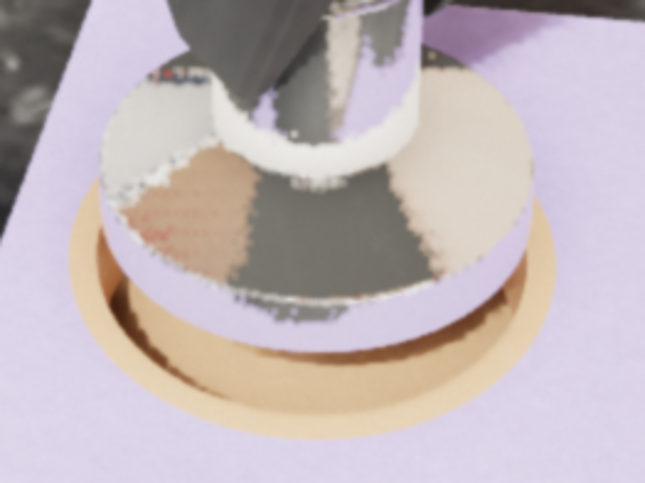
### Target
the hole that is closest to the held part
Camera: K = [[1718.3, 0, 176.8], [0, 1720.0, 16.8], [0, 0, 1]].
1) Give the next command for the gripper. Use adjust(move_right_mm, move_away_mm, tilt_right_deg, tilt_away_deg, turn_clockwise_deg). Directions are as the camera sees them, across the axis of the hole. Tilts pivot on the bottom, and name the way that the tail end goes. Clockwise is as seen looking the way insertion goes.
adjust(-0.5, -1.5, 0, -3, 0)
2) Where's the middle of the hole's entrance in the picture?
(309, 243)
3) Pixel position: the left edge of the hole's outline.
(97, 238)
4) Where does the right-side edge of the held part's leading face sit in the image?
(531, 200)
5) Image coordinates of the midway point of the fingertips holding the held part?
(311, 24)
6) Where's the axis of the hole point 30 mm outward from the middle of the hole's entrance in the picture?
(311, 72)
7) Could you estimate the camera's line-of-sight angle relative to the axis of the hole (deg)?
44
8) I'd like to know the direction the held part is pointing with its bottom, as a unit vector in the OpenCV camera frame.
[0.04, 0.82, 0.57]
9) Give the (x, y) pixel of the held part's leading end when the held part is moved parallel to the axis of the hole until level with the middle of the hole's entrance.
(313, 236)
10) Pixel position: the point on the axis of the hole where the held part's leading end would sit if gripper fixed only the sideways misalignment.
(310, 204)
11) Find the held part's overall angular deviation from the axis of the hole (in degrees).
3
